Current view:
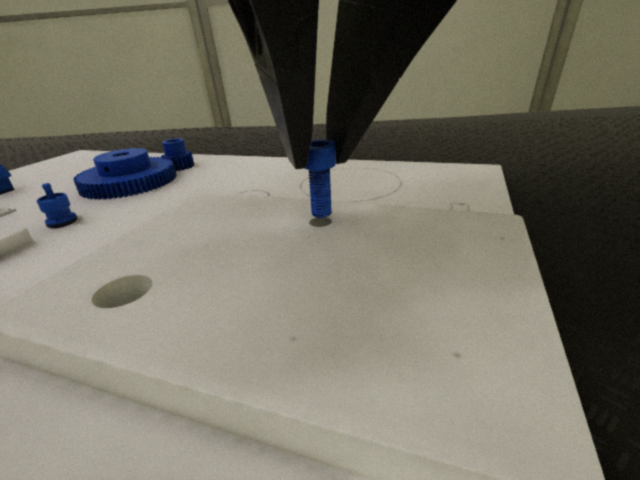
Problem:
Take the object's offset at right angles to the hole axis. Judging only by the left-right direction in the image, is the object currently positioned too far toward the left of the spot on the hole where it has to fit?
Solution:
No
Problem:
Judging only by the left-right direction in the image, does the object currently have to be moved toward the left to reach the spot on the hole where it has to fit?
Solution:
Yes
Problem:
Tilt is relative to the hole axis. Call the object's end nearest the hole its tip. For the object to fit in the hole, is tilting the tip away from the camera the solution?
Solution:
No
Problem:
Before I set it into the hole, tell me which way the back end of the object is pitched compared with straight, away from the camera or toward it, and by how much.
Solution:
Toward the camera by 3°
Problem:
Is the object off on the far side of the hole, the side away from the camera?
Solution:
Yes
